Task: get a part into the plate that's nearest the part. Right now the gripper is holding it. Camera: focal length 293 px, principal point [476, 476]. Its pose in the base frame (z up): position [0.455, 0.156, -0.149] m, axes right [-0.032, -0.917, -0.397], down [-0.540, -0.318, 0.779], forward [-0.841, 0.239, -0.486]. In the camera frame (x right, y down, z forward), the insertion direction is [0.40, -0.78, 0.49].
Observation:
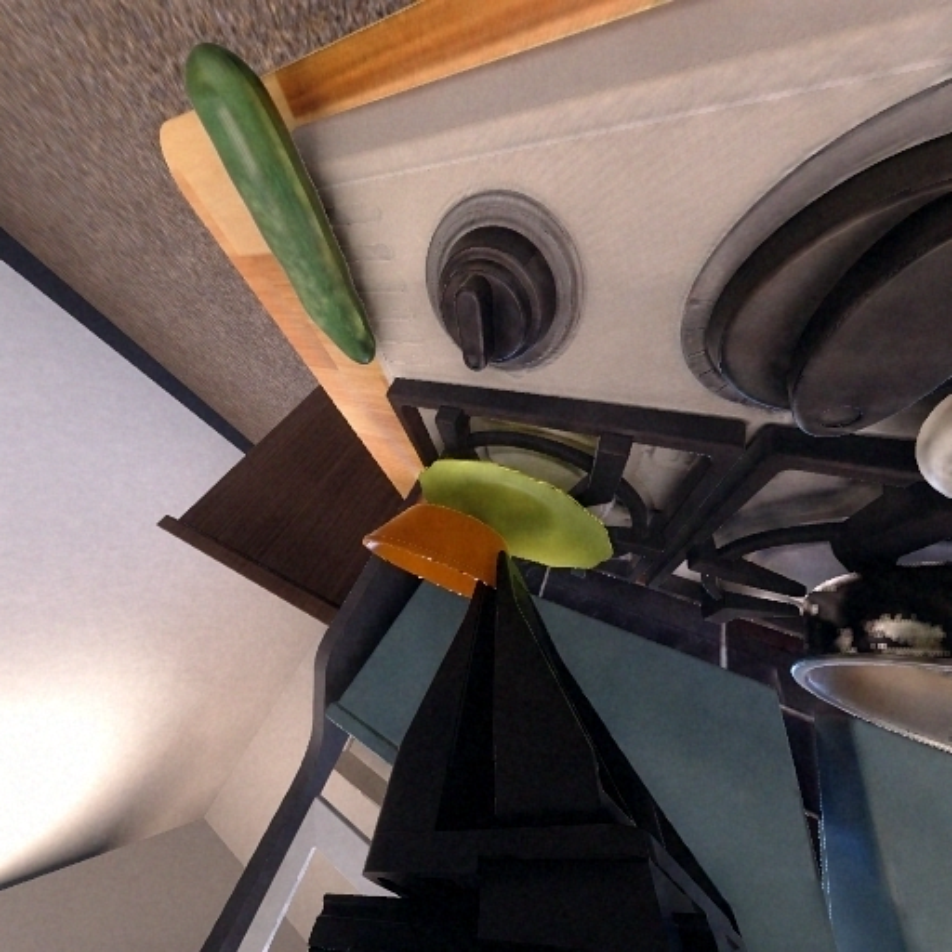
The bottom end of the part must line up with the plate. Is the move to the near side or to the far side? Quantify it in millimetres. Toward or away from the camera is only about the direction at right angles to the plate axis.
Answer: Unclear from this view: probably between 15.0 mm to the near side and 4.0 mm to the near side. A closer look or another angle would help.
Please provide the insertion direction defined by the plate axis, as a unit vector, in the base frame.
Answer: [0.00, 0.00, -1.00]
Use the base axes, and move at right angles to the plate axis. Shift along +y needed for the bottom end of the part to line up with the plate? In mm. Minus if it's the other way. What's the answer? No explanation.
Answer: -22.2
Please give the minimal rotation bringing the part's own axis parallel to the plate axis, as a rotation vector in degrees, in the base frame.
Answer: [-3, 3, 0]
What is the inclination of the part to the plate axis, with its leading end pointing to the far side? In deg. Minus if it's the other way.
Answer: -3
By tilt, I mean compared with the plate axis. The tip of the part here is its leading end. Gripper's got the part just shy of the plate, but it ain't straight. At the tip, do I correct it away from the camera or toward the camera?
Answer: Away
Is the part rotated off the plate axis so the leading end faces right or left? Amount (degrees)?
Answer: 4° left
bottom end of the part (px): [459, 528]
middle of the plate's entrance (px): [506, 523]
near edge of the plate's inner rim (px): [528, 489]
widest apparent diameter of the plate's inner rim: 159 px
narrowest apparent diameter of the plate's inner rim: 65 px
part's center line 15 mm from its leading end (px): [448, 555]
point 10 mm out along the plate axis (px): [499, 540]
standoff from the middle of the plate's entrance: 11.0 mm
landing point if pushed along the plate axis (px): [468, 510]
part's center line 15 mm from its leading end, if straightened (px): [446, 553]
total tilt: 4°
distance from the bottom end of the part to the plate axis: 22.3 mm
